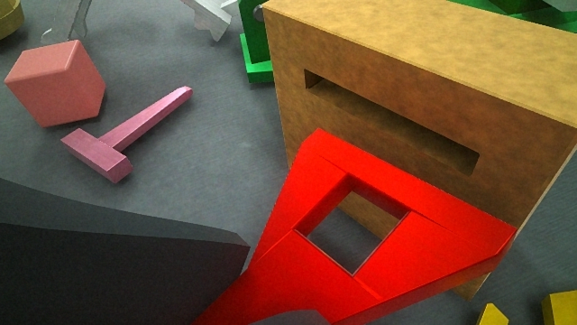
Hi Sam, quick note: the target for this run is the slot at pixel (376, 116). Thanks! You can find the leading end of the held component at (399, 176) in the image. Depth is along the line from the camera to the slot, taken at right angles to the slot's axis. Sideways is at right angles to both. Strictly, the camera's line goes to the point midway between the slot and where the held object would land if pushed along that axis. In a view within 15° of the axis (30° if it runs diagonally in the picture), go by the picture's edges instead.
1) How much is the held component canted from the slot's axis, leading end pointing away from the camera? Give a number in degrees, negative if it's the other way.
-6

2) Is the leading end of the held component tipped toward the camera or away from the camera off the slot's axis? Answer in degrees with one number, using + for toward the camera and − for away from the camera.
6

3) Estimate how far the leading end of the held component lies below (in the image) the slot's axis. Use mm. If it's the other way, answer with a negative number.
17.1

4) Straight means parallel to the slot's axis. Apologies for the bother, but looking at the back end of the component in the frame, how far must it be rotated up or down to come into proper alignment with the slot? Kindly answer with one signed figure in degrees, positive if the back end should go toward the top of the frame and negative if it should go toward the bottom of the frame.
+3°

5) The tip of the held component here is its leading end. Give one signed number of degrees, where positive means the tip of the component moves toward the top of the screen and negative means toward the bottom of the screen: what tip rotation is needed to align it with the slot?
-3

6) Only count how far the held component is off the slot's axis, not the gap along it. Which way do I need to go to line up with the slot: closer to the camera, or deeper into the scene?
Deeper into the scene.

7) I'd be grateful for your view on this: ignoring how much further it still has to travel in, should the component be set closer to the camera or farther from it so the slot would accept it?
farther

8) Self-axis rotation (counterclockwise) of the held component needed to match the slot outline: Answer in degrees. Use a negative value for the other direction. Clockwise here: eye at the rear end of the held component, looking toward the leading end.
-6

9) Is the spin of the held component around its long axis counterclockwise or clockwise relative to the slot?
counterclockwise

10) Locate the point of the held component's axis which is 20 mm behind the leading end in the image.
(352, 227)

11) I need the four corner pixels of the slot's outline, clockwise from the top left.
(303, 68), (480, 153), (470, 177), (305, 90)

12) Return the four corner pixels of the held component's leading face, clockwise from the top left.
(318, 126), (518, 228), (511, 246), (323, 144)

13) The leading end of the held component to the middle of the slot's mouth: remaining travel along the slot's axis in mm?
10.9 mm

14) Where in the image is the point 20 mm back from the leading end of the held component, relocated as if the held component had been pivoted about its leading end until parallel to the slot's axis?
(351, 222)

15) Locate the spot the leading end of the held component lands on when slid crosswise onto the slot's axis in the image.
(353, 135)

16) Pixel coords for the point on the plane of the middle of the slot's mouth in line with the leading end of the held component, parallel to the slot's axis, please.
(422, 154)
